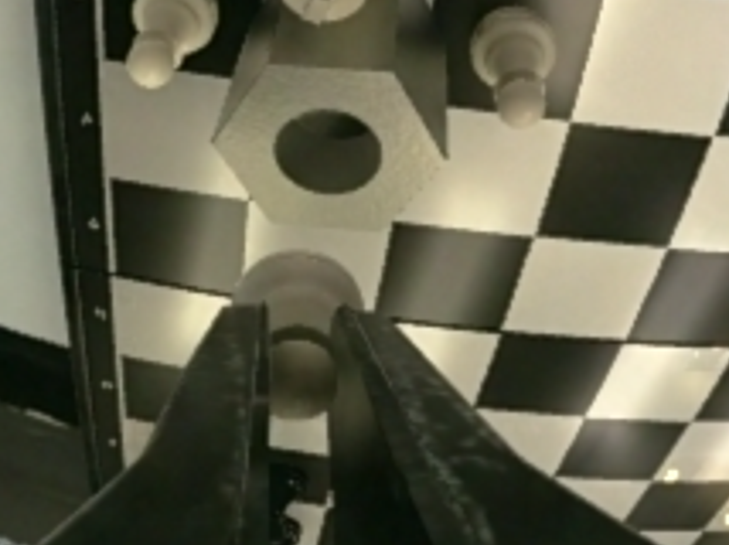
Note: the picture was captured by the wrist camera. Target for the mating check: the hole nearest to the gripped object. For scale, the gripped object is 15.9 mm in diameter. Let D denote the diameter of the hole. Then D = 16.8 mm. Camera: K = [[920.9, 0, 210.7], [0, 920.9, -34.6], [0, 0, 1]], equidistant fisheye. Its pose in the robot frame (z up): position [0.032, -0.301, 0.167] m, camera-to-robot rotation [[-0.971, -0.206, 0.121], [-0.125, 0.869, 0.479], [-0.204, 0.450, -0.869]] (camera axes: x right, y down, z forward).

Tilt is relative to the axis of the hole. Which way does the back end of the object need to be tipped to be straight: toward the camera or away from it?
The back end needs to be tipped away from the camera.
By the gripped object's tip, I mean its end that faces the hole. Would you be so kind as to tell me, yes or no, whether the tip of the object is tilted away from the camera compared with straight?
Yes
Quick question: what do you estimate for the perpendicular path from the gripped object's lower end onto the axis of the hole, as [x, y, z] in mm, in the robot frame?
[-0.8, 4.8, 0.0]
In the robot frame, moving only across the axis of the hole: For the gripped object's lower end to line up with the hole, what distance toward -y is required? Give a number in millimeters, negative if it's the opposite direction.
-4.8
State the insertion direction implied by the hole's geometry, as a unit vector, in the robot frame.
[0.00, 0.00, -1.00]
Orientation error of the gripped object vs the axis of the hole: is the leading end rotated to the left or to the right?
left
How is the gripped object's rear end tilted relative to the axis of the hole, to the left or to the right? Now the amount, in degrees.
right, 4°
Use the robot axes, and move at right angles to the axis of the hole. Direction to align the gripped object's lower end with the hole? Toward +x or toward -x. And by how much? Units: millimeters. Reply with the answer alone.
-x, 0.8 mm
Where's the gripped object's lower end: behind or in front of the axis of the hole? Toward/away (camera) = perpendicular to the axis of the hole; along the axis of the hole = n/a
in front
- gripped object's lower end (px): (296, 309)
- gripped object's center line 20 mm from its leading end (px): (296, 380)
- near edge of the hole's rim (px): (335, 109)
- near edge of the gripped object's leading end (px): (305, 247)
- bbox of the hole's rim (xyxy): [273, 109, 382, 195]
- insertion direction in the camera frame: [0.20, -0.45, 0.87]
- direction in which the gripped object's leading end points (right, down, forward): [0.09, 0.00, 1.00]
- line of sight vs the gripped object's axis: 21°
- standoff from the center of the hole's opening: 36.6 mm
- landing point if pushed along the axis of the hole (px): (328, 128)
